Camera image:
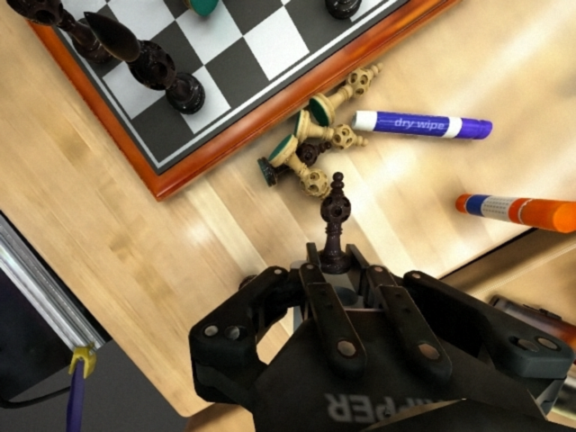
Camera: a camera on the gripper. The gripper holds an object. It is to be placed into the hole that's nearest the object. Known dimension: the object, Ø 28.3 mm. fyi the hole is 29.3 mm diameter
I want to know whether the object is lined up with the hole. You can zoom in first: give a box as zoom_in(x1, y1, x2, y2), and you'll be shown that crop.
zoom_in(220, 150, 450, 380)
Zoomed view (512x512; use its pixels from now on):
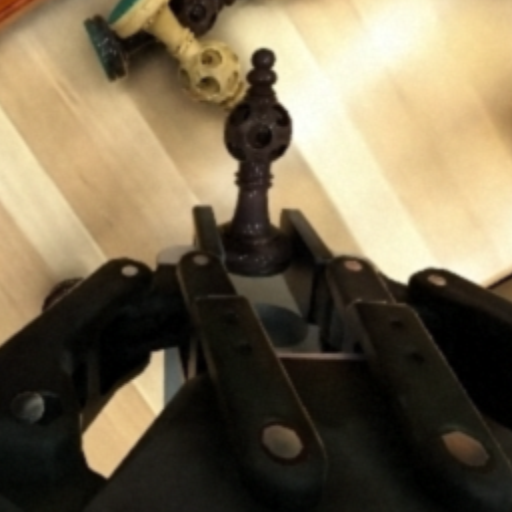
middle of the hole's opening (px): (265, 323)
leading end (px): (248, 258)
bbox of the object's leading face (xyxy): [206, 241, 292, 278]
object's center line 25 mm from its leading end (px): (252, 187)
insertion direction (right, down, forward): [0.00, 0.99, 0.17]
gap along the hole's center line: 26 mm
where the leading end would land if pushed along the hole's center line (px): (245, 330)
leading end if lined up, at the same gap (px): (269, 252)
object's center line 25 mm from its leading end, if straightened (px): (251, 186)
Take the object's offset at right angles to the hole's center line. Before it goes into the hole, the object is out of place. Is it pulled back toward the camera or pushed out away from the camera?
Pulled back
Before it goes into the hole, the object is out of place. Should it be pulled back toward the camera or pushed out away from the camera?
Pushed out
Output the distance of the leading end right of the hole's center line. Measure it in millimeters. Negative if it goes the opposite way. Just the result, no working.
-7
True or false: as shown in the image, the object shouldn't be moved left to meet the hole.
True
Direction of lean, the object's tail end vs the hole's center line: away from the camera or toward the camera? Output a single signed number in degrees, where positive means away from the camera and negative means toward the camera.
-3
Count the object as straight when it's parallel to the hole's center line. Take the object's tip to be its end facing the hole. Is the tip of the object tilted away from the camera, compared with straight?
Yes
